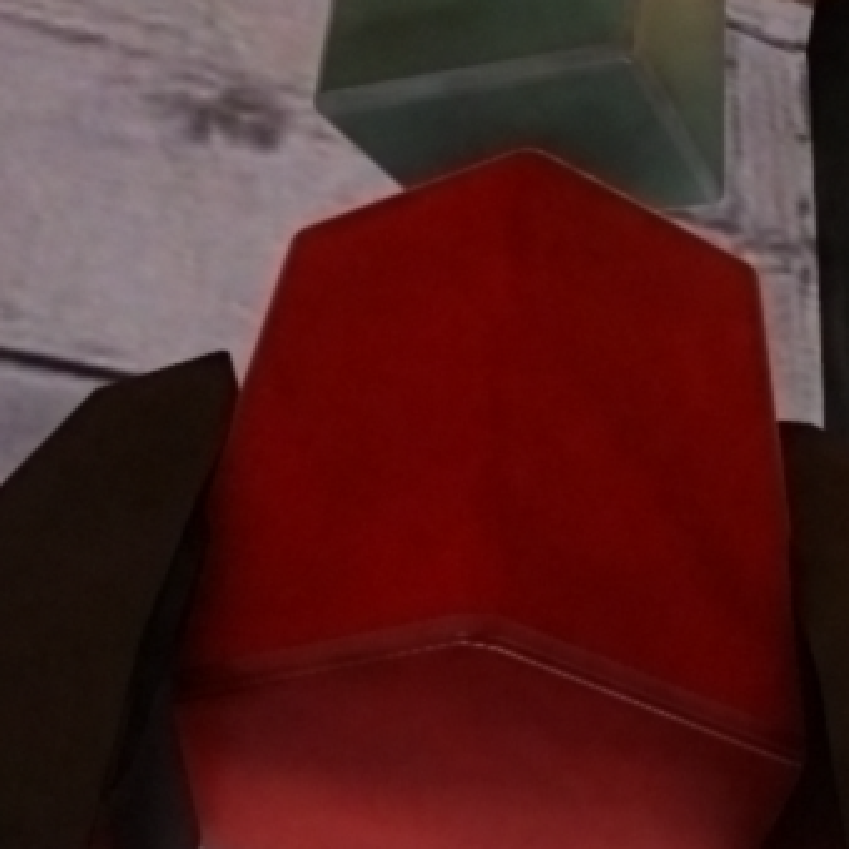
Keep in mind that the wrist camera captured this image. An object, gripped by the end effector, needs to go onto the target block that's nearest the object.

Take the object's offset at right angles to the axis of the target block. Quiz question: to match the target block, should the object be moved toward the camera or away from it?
Toward it

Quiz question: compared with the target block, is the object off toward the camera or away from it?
Away from it

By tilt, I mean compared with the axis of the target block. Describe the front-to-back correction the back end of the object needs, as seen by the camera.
Leaning away from the camera

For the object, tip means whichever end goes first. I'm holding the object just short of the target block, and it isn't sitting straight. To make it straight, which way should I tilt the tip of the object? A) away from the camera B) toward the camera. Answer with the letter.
B

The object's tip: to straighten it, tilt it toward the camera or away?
Toward, by 24°.
